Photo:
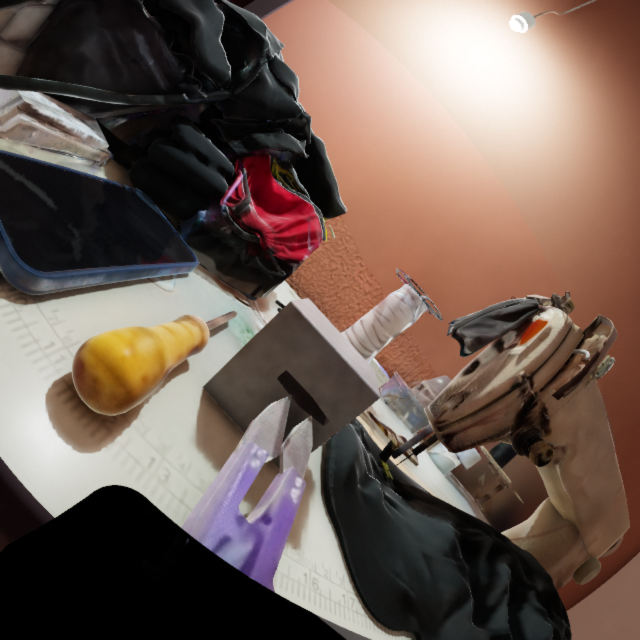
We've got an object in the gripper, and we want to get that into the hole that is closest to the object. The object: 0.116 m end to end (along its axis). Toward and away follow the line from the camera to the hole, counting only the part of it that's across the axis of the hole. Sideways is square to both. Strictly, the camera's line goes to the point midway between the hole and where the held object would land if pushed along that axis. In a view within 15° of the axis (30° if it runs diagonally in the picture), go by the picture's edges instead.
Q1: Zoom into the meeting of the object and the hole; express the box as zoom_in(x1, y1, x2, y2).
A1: zoom_in(160, 350, 410, 600)
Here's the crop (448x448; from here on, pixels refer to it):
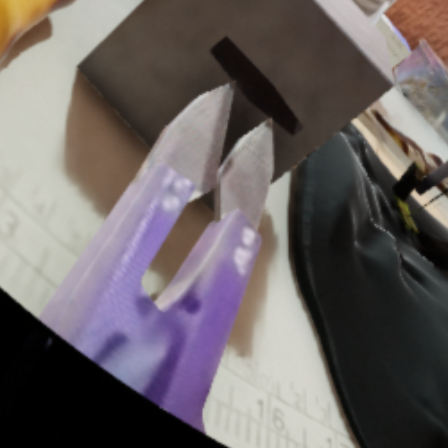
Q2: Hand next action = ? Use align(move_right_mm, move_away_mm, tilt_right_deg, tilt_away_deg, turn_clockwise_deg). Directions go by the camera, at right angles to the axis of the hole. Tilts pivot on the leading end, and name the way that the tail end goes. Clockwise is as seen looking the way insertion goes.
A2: align(0.0, 0.3, 0, -14, 0)
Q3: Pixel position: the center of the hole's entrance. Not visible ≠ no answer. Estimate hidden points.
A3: (257, 89)
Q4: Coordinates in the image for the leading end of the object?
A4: (251, 100)
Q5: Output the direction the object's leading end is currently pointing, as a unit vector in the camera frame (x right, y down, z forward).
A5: [0.21, -0.30, 0.93]
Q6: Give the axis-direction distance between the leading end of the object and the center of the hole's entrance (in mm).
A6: 9.0 mm
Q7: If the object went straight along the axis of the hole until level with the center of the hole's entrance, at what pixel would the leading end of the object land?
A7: (258, 88)
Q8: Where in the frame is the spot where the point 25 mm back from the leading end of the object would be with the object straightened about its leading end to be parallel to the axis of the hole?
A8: (230, 142)
